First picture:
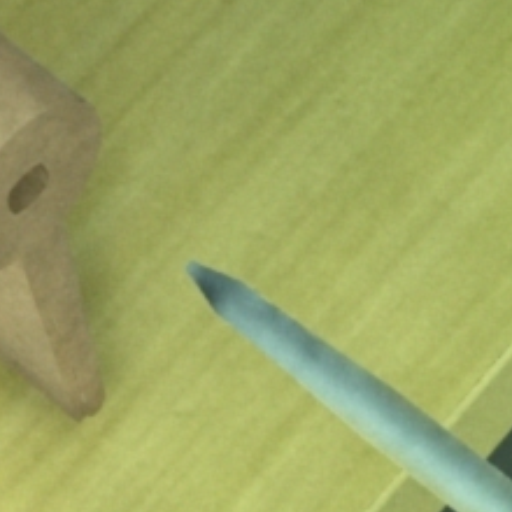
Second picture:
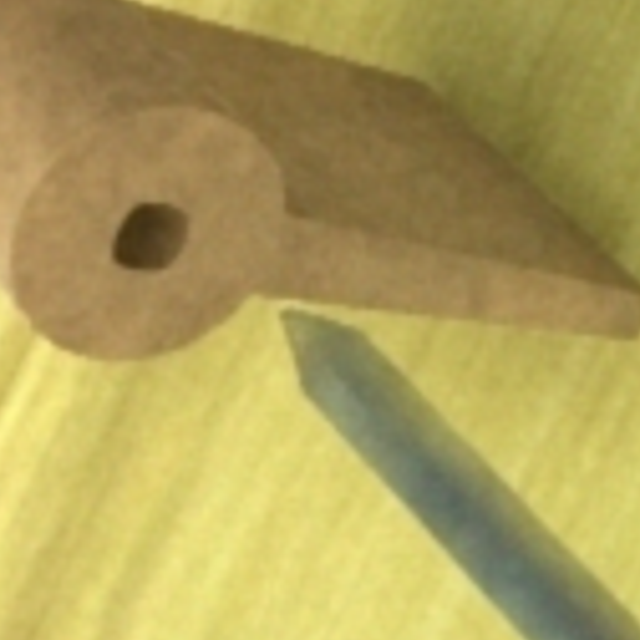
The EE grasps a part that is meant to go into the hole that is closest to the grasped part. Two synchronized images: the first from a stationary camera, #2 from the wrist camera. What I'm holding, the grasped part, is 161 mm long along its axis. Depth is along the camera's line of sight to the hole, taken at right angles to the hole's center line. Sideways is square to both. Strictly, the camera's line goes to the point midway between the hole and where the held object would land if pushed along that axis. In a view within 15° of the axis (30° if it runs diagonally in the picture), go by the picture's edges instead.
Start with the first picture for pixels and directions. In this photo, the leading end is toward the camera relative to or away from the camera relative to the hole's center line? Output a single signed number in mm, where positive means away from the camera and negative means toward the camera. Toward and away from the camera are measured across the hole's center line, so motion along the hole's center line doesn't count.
+1.2
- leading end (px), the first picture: x=190, y=265
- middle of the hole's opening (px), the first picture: x=28, y=188
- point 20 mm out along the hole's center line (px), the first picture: x=168, y=300
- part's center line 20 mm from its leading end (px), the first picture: x=335, y=379
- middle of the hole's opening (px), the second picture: x=151, y=237
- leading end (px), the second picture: x=288, y=315
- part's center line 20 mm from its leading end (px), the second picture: x=431, y=469
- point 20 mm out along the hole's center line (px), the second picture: x=273, y=377
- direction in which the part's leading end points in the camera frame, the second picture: [-0.59, -0.51, 0.63]
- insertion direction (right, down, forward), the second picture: [-0.58, -0.51, 0.63]
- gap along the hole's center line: 18.9 mm
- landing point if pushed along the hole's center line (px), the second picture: x=172, y=185
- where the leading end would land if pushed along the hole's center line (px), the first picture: x=57, y=160
